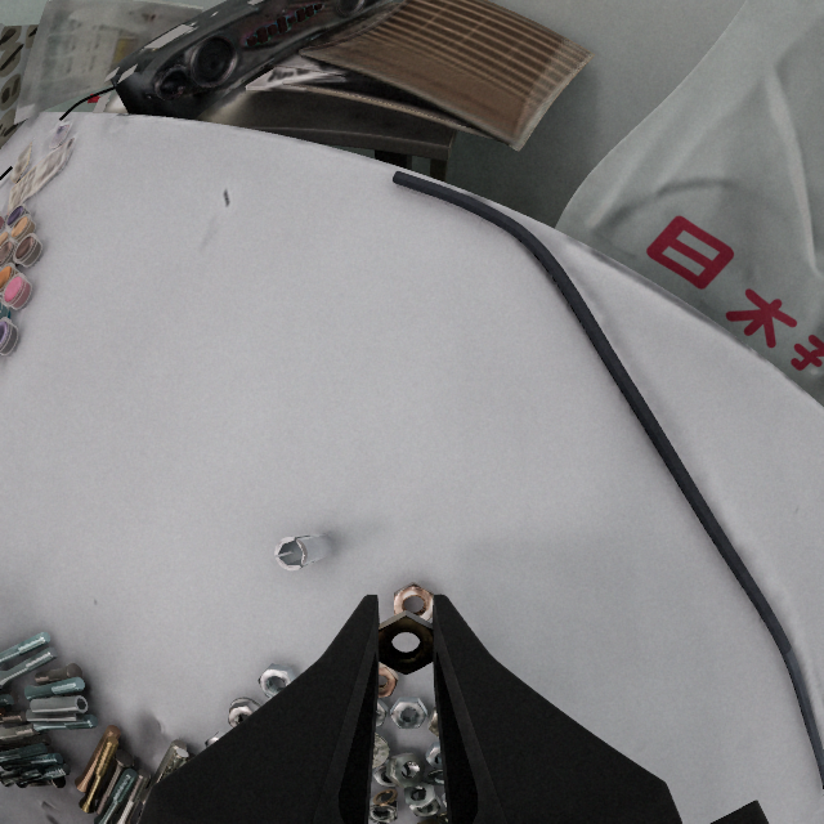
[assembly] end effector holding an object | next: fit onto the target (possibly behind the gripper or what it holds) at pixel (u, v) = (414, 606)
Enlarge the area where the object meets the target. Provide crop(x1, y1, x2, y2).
crop(330, 550, 480, 700)
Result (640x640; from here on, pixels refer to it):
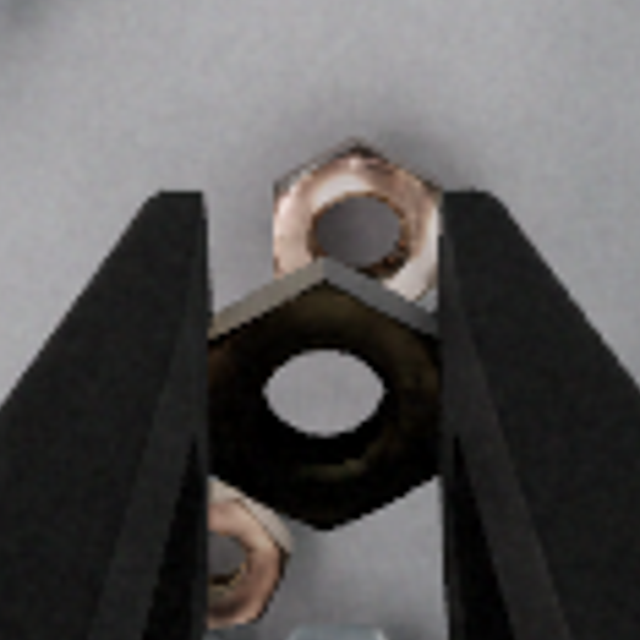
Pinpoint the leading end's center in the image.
[324, 377]
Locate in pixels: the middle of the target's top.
[360, 240]
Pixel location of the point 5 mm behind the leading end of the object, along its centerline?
[324, 401]
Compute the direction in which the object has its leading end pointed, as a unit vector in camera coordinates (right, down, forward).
[-0.02, 0.22, 0.97]
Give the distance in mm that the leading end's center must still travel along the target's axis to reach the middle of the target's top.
Unclear when looking along the axis: about 43 to 61 mm. A look from the side would settle it.
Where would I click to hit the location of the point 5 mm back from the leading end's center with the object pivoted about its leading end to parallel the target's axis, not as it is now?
[324, 399]
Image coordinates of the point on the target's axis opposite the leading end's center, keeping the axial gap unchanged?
[378, 401]
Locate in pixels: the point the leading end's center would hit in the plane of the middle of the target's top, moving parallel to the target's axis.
[322, 223]
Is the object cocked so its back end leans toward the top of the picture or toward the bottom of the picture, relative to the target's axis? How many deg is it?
1° down
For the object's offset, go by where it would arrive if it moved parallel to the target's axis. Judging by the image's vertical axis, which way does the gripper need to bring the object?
Down
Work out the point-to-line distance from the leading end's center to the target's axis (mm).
4
